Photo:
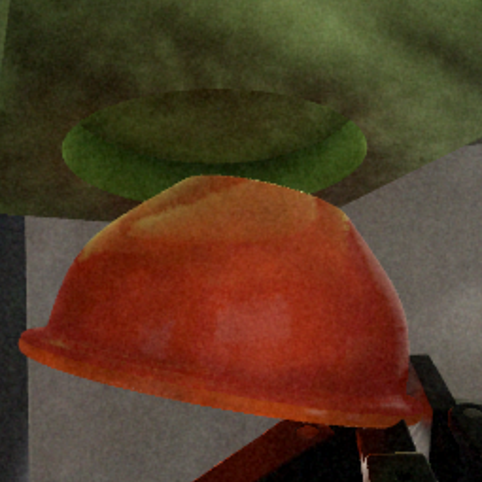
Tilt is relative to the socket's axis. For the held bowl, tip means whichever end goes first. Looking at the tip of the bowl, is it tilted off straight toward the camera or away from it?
Toward
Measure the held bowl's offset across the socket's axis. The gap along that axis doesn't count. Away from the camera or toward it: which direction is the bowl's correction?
Toward the camera.
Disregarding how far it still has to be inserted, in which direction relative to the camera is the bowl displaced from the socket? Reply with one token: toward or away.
away
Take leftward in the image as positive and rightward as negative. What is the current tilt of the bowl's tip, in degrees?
-15°
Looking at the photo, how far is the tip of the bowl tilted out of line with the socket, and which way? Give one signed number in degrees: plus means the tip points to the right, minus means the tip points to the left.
15°
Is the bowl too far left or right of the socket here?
right
